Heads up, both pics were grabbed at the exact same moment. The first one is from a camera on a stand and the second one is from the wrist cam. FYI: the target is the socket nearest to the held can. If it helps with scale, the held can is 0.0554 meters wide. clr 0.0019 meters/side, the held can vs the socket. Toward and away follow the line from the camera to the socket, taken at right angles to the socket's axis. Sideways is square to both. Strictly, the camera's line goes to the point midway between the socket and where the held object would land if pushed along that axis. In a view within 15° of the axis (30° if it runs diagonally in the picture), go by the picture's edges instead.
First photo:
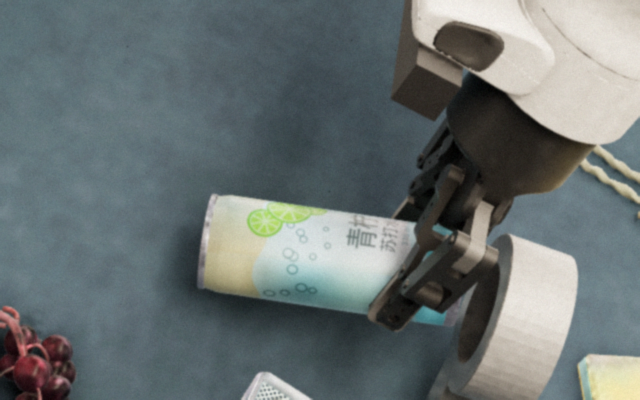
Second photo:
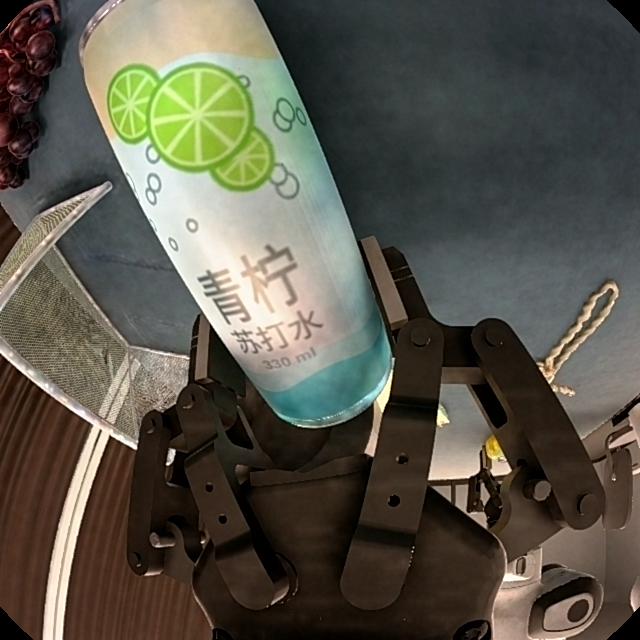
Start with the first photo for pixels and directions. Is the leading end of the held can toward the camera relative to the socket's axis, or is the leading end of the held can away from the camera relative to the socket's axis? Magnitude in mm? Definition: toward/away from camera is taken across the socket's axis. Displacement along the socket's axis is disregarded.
Away, 28 mm
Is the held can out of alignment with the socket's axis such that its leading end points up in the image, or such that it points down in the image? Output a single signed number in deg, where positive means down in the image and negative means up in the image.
-11
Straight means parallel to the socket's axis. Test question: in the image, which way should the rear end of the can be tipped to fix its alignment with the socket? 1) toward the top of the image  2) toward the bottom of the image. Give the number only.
1
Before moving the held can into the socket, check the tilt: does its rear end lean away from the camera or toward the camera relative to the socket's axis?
Away
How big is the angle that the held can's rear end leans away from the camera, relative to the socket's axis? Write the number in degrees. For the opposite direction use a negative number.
+8
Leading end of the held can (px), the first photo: x=460, y=278
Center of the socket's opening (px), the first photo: x=478, y=312
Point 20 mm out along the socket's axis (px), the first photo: x=444, y=300
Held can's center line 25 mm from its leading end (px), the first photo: x=417, y=272
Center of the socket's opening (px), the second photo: x=273, y=414
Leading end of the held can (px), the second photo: x=329, y=374
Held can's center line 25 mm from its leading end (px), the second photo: x=306, y=330
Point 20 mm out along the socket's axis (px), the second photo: x=251, y=395
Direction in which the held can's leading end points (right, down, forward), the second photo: [0.36, 0.78, 0.52]
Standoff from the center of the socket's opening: 9 mm
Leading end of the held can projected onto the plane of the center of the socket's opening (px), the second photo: x=335, y=384
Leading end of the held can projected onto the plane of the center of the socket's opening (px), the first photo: x=475, y=284
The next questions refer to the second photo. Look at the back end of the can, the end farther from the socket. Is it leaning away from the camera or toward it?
Away
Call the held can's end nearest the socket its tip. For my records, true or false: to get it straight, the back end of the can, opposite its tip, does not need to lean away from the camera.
True
